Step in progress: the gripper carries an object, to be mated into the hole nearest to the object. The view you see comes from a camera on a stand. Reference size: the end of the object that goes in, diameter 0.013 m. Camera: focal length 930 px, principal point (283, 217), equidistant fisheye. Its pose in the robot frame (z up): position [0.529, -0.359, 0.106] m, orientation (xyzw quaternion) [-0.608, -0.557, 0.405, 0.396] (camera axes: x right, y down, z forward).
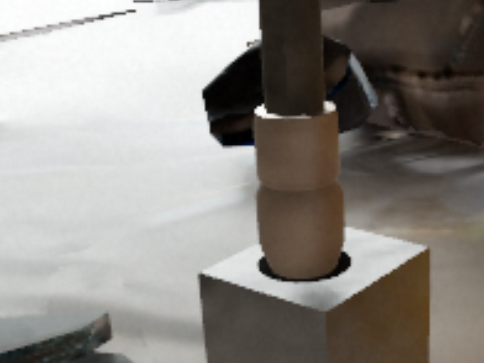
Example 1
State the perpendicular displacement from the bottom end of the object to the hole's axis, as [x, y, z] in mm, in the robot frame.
[-7.4, 0.6, 0.0]
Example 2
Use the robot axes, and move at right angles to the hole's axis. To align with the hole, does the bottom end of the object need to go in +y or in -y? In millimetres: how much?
+y, 0.6 mm
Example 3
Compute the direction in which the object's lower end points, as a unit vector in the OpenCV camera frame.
[0.06, 0.93, 0.35]
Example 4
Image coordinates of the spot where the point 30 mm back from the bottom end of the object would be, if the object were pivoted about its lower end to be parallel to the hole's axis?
(294, 79)
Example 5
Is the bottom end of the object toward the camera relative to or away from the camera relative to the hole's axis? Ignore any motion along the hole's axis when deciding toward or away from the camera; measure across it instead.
Toward
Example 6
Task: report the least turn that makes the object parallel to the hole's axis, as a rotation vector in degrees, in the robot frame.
[0, 0, 0]
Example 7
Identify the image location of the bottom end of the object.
(303, 271)
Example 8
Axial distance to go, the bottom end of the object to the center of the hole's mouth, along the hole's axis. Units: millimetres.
1.7 mm
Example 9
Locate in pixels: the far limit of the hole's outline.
(303, 244)
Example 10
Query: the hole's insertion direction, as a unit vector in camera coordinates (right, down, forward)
[0.05, 0.93, 0.36]
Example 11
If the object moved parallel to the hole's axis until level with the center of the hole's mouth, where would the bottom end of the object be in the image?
(304, 282)
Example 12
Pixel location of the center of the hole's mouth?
(304, 262)
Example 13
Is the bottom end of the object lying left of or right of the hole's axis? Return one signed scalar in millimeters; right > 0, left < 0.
-0.2
